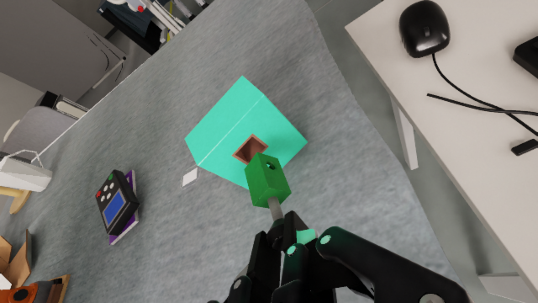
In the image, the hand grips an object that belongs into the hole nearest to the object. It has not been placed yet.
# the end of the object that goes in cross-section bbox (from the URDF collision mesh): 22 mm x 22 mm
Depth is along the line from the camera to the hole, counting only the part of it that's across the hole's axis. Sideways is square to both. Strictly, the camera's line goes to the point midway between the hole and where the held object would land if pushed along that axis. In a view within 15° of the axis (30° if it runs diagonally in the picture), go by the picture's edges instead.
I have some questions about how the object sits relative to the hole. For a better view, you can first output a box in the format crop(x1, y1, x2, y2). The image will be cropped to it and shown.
crop(220, 110, 360, 250)
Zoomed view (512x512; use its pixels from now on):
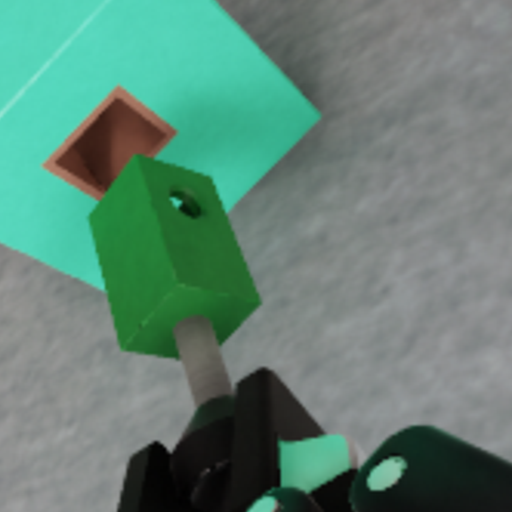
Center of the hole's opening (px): (112, 148)
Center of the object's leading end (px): (149, 196)
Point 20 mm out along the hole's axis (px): (149, 196)
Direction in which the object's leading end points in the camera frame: [-0.25, -0.67, 0.70]
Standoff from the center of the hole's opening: 21.4 mm
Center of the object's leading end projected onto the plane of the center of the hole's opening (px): (109, 144)
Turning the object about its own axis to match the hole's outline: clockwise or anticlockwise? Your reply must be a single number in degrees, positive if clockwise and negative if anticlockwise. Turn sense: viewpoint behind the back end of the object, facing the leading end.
19.9
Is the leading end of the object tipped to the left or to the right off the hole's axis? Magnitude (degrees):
Right, 14.7 deg
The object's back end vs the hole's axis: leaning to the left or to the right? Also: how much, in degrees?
Left, 14.7 deg
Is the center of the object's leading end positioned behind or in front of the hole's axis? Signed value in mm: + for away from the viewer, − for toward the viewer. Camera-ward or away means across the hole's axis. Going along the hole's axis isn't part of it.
-1.8
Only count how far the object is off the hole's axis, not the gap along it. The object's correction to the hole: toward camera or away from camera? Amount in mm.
Away from camera, 1.8 mm.
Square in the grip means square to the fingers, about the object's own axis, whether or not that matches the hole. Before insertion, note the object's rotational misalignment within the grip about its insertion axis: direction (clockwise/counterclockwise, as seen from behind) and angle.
Counterclockwise, 20.2°
